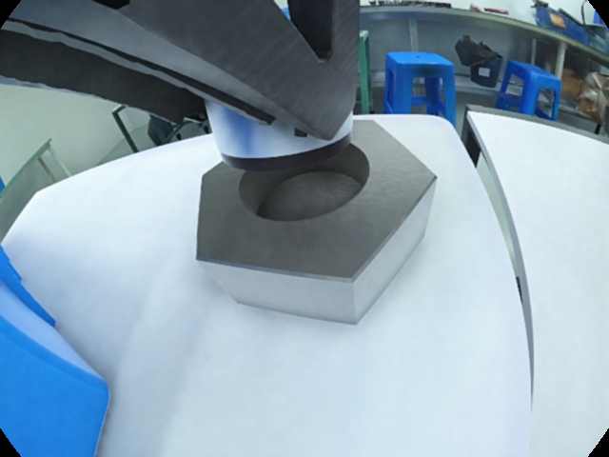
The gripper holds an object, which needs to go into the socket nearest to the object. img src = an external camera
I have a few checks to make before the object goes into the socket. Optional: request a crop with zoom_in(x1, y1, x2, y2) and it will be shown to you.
zoom_in(150, 80, 400, 330)
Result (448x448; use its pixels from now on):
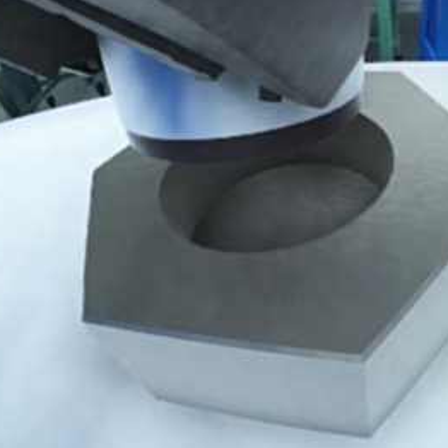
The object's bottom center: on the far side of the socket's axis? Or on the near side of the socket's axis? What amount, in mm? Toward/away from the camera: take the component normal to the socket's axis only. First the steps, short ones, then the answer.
Bottom at [242, 105], socket at [272, 162]
Gap along the axis ≈ 10.8 mm
Pushed straight in, it lands at [258, 162]
Its miss has a component of 3.8 px to the far side
Scale that way ≈ 3.51 px/mm
Offset = 3.8 / 3.51 = 1.1 mm
Answer: far side, 1.1 mm
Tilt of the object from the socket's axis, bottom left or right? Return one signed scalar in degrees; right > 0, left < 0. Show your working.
Bottom at [242, 105]
10 mm back along its center line: [232, 41]
If it were straight, that would be at [224, 45]
The difference has a component of 8.4 px right
At about 7.29 px/mm, that's 8.4 / 7.29 = 1.2 mm
Its top leans asin(1.2 / 10) = 7° that way, so its bottom points left
Answer: -7
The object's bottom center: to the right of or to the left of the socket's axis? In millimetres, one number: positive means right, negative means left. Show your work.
Bottom at [242, 105], socket at [272, 162]
Gap along the axis ≈ 10.8 mm
Pushed straight in, it lands at [258, 162]
Its miss has a component of 12.6 px left
Scale that way ≈ 6.22 px/mm
Offset = 12.6 / 6.22 = 2.0 mm
Answer: -2.0
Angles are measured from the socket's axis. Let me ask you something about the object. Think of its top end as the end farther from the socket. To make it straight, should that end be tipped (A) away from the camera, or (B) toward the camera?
B
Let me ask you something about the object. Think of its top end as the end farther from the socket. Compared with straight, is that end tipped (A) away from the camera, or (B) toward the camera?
A
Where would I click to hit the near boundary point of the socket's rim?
[296, 245]
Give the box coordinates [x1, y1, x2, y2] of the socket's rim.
[159, 102, 394, 253]
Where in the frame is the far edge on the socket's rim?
[255, 108]
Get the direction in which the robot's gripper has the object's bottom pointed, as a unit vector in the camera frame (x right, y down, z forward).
[0.11, 0.74, 0.67]
